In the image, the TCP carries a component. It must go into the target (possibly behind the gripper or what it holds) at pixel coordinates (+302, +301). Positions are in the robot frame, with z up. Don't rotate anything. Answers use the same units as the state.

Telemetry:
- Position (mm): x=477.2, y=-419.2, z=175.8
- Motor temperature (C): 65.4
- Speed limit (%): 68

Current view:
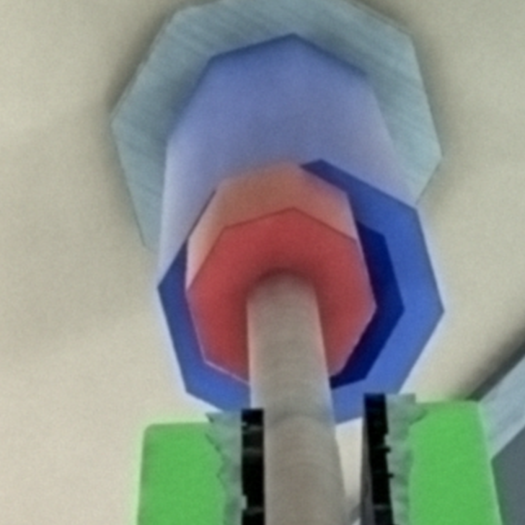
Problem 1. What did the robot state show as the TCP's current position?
x=477.2, y=-419.2, z=175.8
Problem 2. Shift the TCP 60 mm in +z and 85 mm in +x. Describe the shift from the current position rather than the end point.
x=85.0, y=0.0, z=60.0
